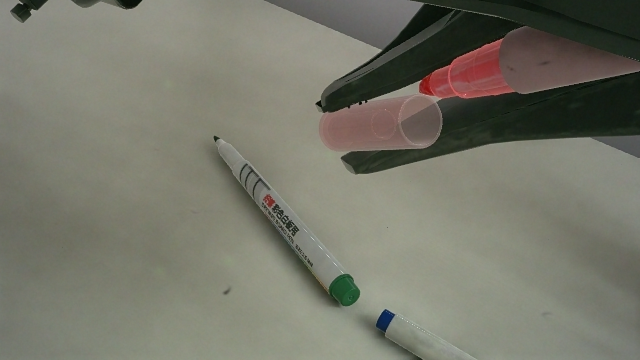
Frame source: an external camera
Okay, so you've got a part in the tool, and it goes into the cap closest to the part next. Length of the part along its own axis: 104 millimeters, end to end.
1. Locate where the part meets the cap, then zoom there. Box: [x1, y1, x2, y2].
[340, 10, 540, 210]
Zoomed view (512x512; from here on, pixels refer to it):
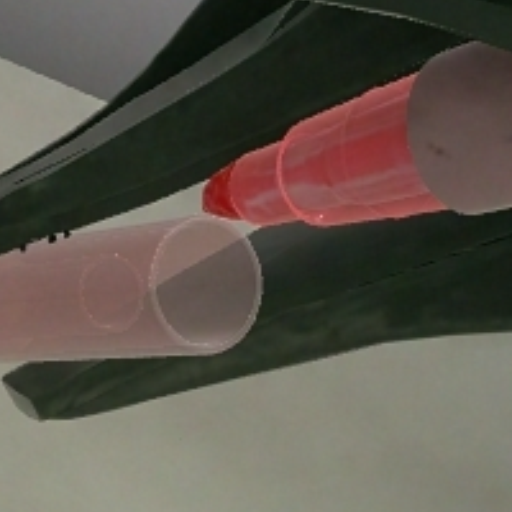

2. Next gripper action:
Tilt the part's tail end 4° down in the image and 5° toward the camera, pivoting on its leading end. Move the part 7.2 mm down in the image and 2.7 mm away from the camera. Then push it straight in.

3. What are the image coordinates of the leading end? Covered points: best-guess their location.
(205, 200)

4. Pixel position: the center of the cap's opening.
(206, 284)

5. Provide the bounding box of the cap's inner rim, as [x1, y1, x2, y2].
[156, 223, 254, 344]

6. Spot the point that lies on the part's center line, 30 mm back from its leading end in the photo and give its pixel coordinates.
(505, 116)

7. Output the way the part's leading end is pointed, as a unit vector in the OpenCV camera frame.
[-0.50, 0.04, 0.87]

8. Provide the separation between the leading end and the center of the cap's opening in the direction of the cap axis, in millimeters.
4.9 mm

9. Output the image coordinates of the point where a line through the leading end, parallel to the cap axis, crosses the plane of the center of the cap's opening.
(172, 206)

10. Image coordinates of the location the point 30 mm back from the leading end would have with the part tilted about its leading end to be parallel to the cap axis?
(481, 148)
